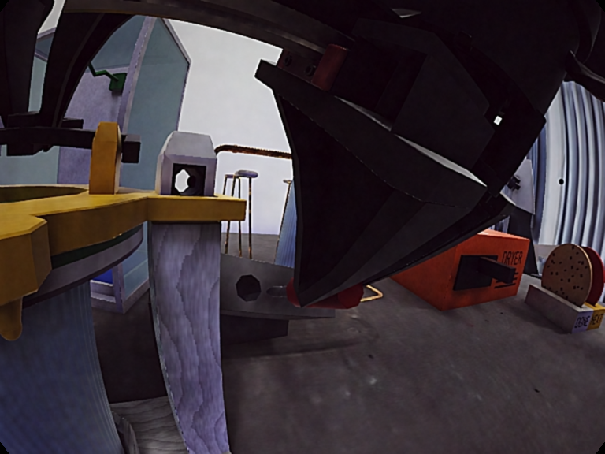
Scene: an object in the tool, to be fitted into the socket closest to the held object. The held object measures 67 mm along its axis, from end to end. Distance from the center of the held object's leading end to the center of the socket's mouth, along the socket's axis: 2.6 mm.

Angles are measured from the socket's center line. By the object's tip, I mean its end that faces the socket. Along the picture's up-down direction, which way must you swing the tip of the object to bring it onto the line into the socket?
Downward

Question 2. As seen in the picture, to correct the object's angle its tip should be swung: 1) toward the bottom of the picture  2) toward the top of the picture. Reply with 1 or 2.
1

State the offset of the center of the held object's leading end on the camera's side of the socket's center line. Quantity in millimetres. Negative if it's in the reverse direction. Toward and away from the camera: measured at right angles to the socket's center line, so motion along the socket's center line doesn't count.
-10

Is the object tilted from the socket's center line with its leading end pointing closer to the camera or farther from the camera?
Farther

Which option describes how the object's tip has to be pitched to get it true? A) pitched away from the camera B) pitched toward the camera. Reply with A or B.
B

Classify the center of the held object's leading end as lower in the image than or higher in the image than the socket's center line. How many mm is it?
Lower, 5 mm

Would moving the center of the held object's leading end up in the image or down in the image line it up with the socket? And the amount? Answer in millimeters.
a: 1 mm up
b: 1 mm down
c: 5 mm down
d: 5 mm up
d

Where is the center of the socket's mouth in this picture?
(248, 288)

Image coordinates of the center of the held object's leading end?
(268, 291)

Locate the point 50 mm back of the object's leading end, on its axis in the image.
(322, 290)

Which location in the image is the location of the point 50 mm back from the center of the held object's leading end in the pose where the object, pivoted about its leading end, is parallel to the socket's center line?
(324, 279)

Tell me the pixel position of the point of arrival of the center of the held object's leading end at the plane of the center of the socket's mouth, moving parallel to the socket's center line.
(266, 292)
